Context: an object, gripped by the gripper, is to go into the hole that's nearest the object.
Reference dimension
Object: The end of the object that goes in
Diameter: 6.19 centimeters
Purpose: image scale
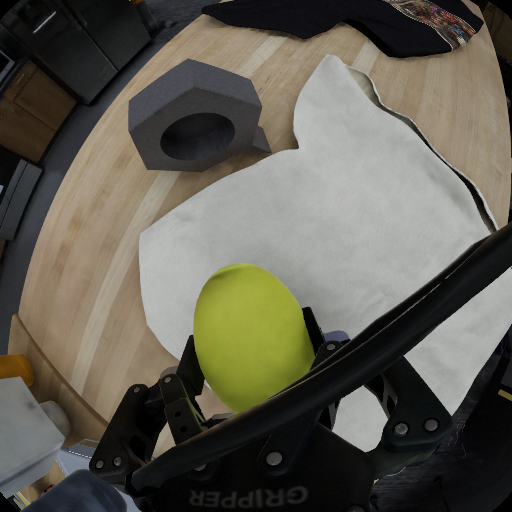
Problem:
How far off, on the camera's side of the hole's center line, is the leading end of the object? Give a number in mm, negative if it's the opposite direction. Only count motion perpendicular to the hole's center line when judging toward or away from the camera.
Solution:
+14.1

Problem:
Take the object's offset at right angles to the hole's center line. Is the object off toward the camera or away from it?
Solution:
toward

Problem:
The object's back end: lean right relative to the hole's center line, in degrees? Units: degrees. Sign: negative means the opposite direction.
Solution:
+1

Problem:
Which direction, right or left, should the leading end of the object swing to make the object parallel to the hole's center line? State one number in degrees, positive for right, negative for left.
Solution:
+1
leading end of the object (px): (229, 264)
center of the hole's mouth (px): (198, 139)
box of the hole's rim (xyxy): [160, 112, 235, 160]
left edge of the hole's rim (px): (161, 149)
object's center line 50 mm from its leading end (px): (252, 340)
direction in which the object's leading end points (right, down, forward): [-0.28, -0.95, 0.12]
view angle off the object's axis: 83°
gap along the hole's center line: 108.5 mm
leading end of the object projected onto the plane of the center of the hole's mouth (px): (196, 128)
